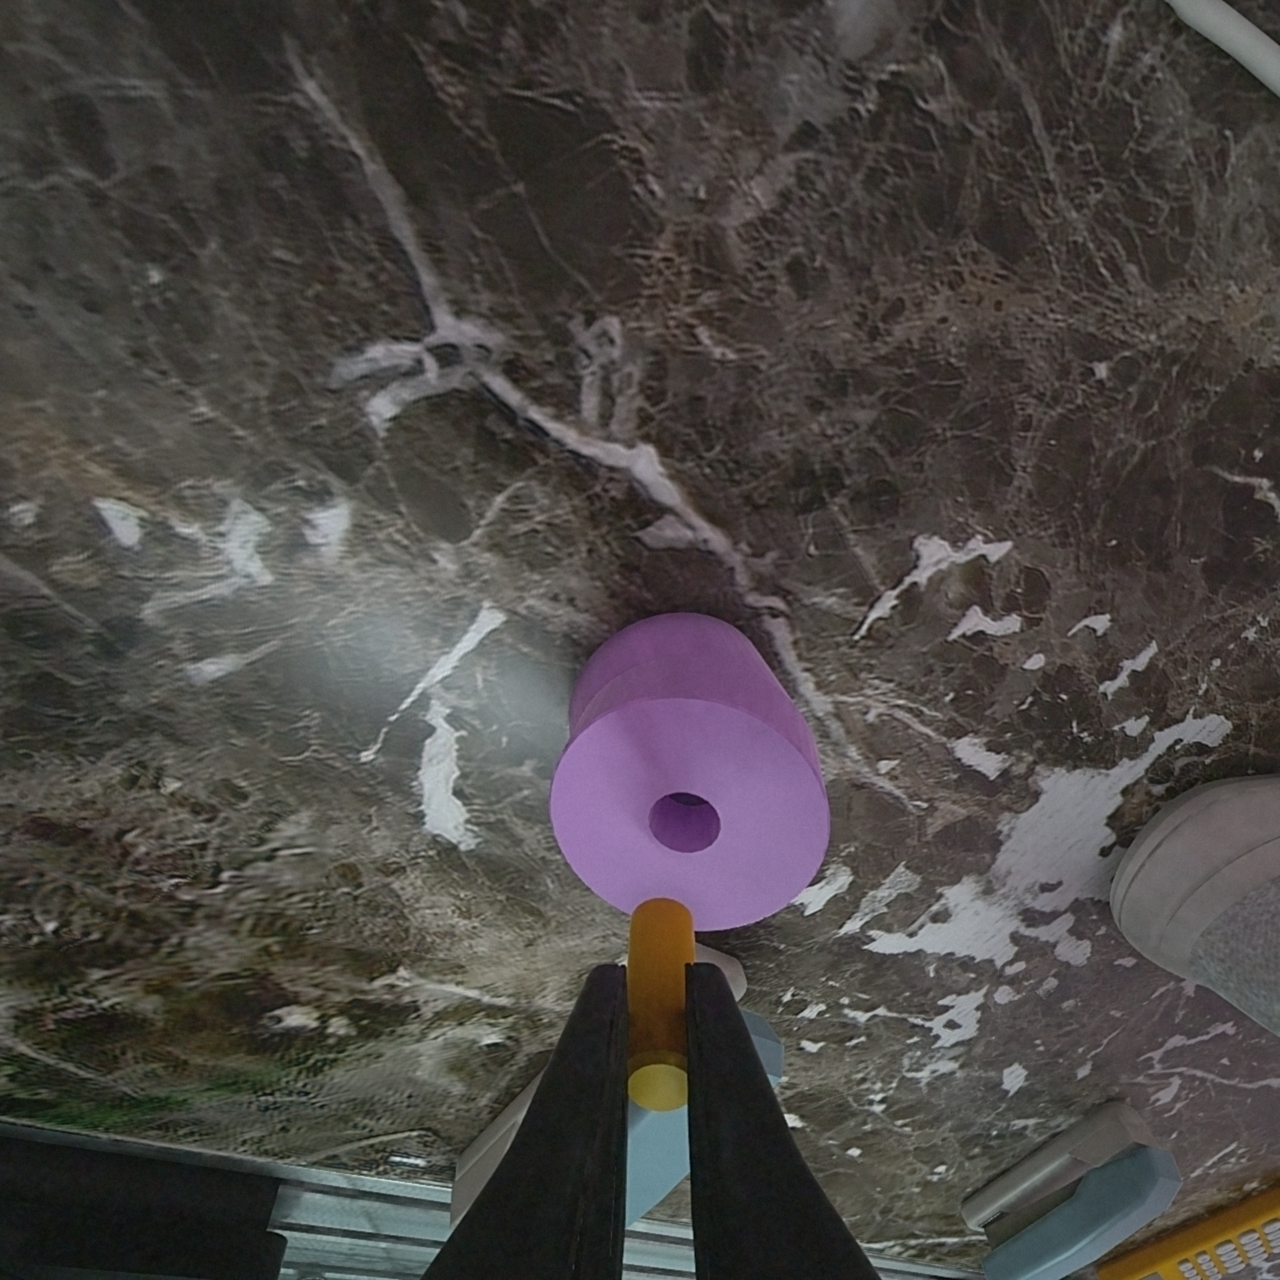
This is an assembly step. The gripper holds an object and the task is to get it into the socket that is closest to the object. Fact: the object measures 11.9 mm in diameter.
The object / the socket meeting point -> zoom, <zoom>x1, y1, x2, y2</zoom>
<zoom>500, 710, 910, 1120</zoom>
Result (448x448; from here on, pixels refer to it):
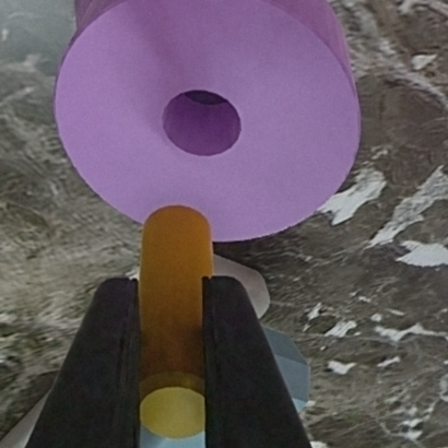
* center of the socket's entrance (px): (201, 123)
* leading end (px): (176, 227)
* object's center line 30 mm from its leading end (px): (175, 398)
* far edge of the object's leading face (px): (172, 254)
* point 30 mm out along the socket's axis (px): (182, 251)
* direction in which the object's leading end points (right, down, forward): [0.04, -0.33, 0.94]
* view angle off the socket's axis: 37°
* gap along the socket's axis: 14.3 mm
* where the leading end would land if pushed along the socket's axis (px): (186, 171)
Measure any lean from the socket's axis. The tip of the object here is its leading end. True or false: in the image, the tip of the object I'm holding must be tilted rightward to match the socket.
True
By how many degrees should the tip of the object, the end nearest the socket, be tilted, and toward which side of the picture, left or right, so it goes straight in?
7° to the right
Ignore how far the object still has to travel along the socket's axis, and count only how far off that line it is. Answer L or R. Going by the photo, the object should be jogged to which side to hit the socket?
R
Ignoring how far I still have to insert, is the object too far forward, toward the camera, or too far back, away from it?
It's too far back.
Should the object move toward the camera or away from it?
toward
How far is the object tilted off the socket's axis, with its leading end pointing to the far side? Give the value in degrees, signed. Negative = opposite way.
+2
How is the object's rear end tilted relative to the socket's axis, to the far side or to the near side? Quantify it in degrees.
near side, 2°
